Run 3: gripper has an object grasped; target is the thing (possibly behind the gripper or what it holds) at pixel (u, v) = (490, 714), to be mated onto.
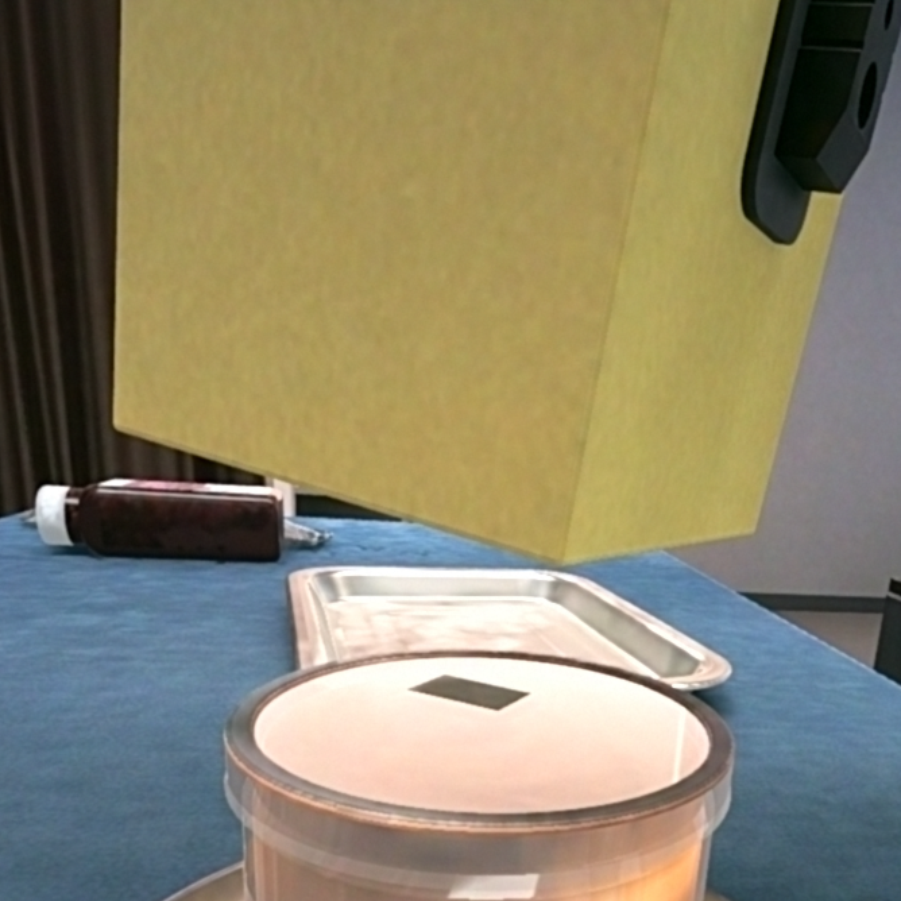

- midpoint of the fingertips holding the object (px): (528, 179)
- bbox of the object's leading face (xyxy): [109, 429, 755, 570]
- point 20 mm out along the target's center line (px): (495, 598)
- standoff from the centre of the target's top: 37 mm
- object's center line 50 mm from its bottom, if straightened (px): (491, 113)
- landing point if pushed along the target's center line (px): (469, 719)
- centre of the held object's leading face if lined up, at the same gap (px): (500, 489)

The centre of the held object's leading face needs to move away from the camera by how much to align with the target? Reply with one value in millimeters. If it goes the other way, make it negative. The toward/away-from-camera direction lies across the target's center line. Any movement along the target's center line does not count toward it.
3

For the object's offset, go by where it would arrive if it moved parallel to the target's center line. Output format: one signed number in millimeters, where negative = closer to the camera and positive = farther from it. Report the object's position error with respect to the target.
-3

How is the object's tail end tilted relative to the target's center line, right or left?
right

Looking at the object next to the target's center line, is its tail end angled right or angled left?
right

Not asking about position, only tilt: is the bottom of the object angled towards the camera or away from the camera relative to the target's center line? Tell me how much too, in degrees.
away, 2.5 degrees

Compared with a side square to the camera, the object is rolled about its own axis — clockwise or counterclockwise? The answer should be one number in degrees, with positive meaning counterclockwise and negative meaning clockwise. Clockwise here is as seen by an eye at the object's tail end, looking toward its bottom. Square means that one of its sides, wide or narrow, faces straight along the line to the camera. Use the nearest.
-33.6
